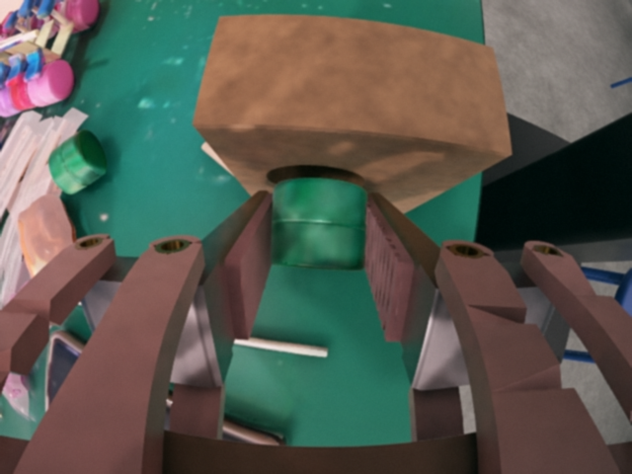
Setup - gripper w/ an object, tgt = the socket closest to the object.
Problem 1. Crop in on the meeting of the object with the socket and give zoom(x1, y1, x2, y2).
zoom(170, 100, 400, 330)
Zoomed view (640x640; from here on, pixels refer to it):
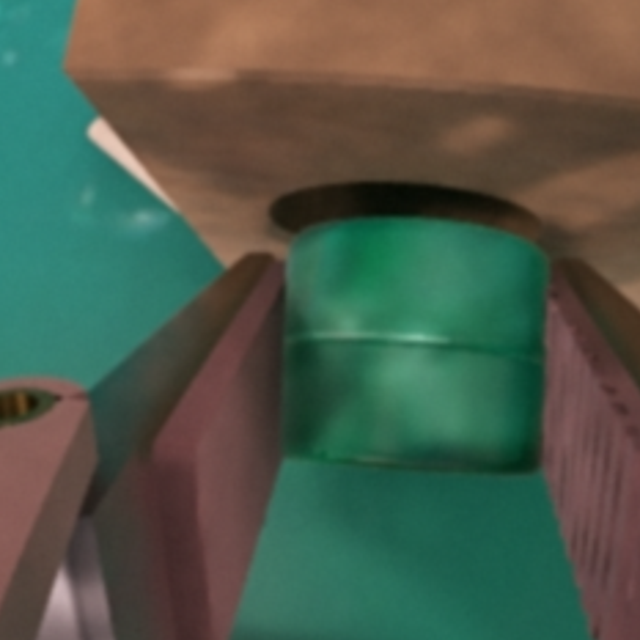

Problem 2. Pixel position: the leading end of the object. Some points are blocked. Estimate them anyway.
(419, 248)

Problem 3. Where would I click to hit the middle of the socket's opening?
(405, 224)

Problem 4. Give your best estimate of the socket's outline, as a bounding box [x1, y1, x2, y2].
[267, 181, 544, 256]

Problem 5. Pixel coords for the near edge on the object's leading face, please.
(423, 213)

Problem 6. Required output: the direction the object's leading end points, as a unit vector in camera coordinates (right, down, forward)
[0.07, -0.99, 0.08]

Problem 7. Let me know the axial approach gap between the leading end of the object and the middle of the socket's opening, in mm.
3 mm

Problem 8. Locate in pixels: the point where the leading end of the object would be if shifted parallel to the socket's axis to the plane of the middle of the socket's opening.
(421, 225)

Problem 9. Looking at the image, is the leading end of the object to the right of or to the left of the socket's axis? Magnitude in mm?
right, 2 mm

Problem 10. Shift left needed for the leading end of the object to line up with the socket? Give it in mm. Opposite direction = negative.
2

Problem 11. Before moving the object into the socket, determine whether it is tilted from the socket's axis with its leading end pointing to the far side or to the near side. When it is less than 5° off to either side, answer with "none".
none

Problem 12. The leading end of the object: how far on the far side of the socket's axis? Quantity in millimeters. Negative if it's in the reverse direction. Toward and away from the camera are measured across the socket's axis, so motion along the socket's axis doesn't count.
0
